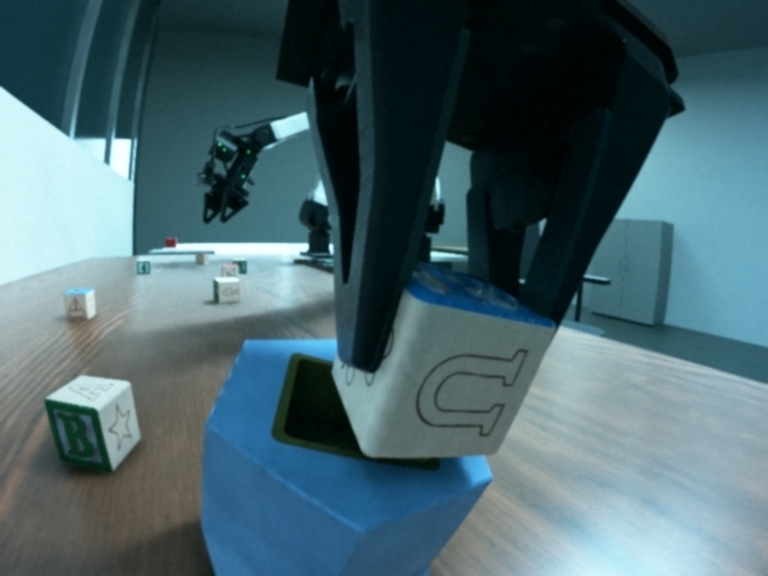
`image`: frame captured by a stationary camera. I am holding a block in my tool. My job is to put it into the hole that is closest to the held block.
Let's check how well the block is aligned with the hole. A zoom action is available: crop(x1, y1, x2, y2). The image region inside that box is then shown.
crop(240, 176, 640, 576)
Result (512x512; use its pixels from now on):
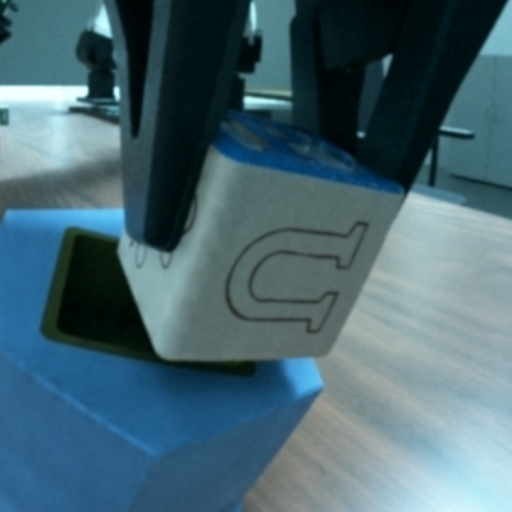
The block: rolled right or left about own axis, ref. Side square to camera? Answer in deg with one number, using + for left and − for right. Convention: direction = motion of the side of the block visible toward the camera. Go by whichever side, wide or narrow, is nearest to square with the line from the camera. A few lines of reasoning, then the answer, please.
Across its leading end, its midline runs from (132, 298) to (289, 308)
Square to the camera, that would run from (135, 272) to (300, 334)
So it's rolled about 33° right
Answer: -33
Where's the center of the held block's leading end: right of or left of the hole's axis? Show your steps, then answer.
Leading end at (217, 305), hole at (149, 294)
Gap along the axis ≈ 5.8 mm
Pushed straight in, it lands at (206, 329)
Its miss has a component of 65.5 px right
Scale that way ≈ 5.58 px/mm
Offset = 65.5 / 5.58 = 11.7 mm
Answer: right
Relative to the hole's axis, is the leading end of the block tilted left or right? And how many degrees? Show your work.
Leading end at (217, 305)
30 mm back along its center line: (278, 140)
If it were straight, that would be at (284, 145)
The difference has a component of 6.2 px left
At about 6.63 px/mm, that's 6.2 / 6.63 = 0.9 mm
Its tail end leans asin(0.9 / 30) = 2° that way, so its leading end points right
Answer: 2° right
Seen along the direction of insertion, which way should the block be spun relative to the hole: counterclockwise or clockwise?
It should be spun clockwise.
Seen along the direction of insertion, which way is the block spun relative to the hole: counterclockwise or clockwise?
It's spun counterclockwise.
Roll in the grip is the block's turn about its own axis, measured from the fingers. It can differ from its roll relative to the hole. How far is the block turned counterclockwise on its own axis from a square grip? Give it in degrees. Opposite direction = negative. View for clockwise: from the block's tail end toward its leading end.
+5
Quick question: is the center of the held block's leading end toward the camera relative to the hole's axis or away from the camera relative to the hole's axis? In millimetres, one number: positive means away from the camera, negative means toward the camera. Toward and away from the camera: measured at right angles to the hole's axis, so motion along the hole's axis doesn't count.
-3.9
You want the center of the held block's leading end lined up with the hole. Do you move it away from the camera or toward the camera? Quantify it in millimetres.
3.9 mm away
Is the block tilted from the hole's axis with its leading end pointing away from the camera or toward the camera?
toward
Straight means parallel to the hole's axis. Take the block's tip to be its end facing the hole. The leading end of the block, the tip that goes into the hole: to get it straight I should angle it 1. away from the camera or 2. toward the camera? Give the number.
1
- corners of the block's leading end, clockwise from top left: (114, 250), (255, 266), (332, 359), (156, 363)
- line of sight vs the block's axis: 60°
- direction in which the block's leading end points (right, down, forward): [-0.29, 0.93, 0.23]
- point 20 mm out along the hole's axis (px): (183, 201)
